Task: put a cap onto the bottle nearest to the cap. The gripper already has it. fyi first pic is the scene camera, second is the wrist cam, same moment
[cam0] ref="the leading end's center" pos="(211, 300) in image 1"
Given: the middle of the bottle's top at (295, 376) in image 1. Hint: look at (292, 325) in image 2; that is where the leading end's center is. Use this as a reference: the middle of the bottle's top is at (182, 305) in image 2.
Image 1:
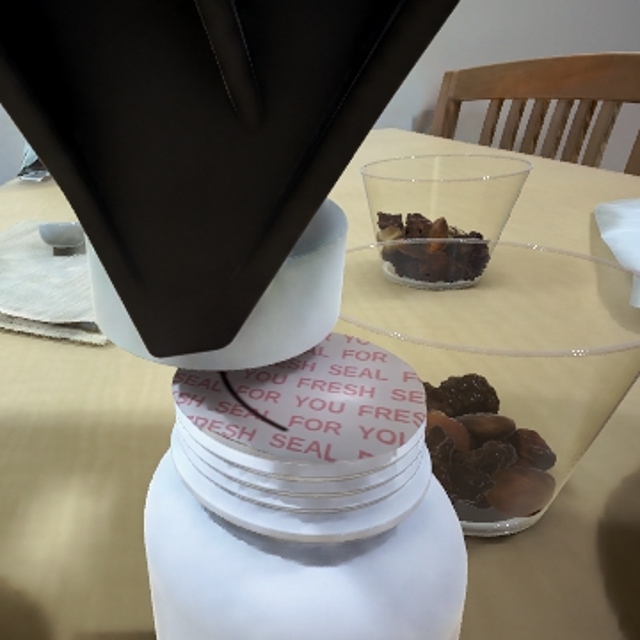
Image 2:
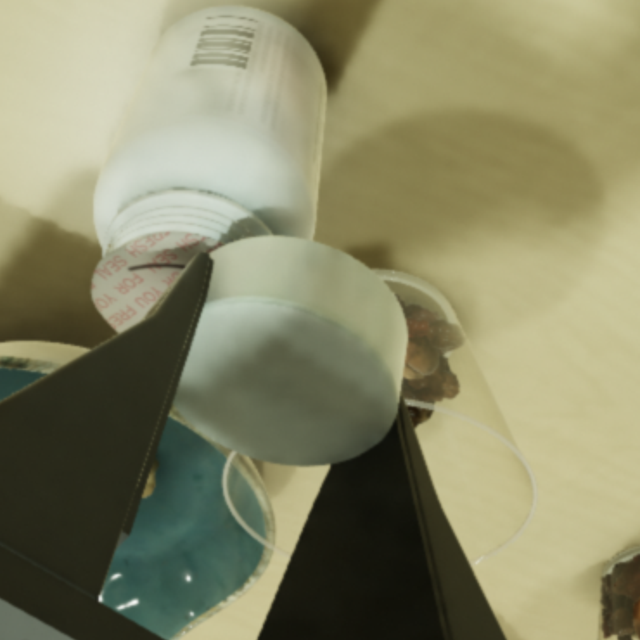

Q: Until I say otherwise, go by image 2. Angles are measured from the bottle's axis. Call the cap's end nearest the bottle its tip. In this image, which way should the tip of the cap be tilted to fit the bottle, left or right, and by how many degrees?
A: Left, 7 degrees
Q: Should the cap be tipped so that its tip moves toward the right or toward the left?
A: Its tip should move toward the left.
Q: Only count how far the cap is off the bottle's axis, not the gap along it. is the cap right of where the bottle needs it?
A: yes
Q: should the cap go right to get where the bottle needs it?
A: no
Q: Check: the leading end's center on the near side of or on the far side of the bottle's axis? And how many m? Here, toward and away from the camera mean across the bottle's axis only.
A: 0.005 m to the near side
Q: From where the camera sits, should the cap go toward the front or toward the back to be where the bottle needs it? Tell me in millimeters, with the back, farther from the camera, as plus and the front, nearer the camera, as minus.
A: +5 mm
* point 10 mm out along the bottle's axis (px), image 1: (295, 317)
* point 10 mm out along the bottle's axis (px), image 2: (173, 341)
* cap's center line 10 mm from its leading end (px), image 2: (281, 362)
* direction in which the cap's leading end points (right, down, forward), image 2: [0.24, -0.62, 0.75]
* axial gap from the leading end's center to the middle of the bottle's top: 0.005 m
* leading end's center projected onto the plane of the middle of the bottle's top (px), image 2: (294, 305)
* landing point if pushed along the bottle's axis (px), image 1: (213, 326)
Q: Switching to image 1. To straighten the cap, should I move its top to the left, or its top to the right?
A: Top to the left
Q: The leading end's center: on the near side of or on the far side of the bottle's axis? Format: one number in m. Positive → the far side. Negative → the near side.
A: 0.018
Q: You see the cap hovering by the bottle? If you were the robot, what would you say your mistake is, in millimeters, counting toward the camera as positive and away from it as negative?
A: -18 mm
